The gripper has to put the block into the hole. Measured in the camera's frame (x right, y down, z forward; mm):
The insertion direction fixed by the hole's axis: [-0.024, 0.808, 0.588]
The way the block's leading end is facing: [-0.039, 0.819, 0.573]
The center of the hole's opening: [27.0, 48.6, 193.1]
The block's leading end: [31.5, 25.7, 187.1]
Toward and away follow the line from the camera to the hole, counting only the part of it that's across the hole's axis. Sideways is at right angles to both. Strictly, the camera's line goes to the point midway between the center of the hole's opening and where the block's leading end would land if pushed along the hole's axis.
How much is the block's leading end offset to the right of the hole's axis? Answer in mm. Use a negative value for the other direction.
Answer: 1.8
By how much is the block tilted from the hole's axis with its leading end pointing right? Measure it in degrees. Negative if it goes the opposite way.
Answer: -0.5
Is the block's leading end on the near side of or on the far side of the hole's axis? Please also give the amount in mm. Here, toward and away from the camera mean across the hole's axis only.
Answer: 9.3 mm to the far side
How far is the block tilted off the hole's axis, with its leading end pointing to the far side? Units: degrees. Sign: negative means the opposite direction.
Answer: -1.2
